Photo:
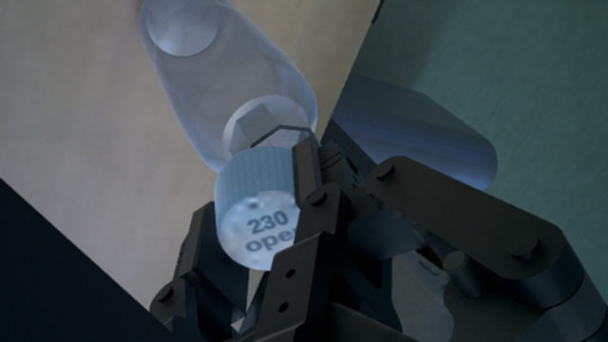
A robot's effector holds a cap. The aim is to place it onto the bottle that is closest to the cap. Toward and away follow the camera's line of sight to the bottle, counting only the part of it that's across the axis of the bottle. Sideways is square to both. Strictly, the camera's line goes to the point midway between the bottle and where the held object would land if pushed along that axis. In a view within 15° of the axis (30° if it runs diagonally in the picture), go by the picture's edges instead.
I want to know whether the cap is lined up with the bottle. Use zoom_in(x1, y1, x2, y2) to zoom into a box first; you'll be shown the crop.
zoom_in(150, 50, 360, 260)
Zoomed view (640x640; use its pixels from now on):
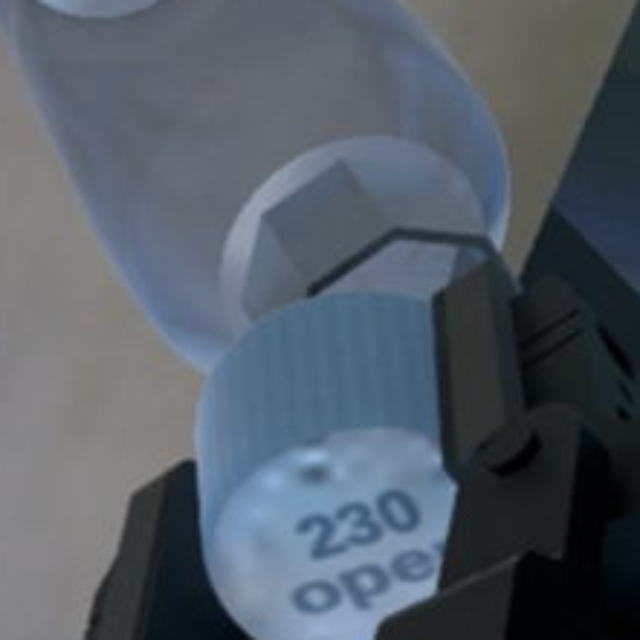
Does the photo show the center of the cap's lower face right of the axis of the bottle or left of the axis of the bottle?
left
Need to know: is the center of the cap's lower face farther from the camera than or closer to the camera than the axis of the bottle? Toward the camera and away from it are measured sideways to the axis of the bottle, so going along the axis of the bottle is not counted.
farther
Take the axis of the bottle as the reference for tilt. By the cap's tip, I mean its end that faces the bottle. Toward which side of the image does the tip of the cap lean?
Right
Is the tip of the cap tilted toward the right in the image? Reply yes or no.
yes
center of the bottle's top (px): (411, 342)
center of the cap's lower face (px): (355, 418)
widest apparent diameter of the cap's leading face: 317 px
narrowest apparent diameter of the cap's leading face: 252 px
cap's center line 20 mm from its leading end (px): (370, 540)
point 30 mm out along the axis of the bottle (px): (516, 488)
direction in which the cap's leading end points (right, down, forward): [-0.12, -0.58, 0.81]
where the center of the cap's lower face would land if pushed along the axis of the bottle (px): (342, 397)
